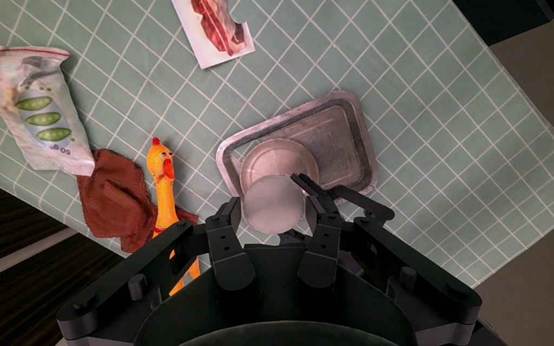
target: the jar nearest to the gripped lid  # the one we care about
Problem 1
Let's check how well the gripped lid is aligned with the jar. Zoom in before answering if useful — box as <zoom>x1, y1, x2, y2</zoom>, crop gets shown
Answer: <zoom>200, 140, 300, 240</zoom>
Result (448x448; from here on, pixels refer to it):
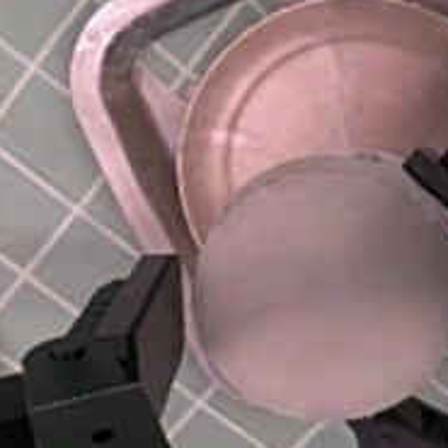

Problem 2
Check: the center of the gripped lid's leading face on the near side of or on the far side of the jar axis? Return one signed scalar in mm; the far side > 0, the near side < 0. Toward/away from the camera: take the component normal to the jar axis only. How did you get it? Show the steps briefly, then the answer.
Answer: Leading end at [336, 282], jar at [368, 292]
Gap along the axis ≈ 15.6 mm
Pushed straight on, it lands at [336, 254]
Its miss has a component of 39.6 px to the near side
Scale that way ≈ 4.06 px/mm
Offset = 39.6 / 4.06 = 9.8 mm
Final answer: -9.8

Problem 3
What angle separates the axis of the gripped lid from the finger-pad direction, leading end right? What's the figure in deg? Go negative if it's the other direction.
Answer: 0

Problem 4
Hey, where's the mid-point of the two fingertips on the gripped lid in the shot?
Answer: [328, 301]

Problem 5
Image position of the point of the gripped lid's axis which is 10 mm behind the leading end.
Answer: [337, 303]

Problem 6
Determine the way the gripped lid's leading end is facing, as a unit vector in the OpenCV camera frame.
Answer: [-0.03, -0.24, 0.97]

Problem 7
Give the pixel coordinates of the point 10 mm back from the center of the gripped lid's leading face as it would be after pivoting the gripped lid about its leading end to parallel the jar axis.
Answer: [336, 303]
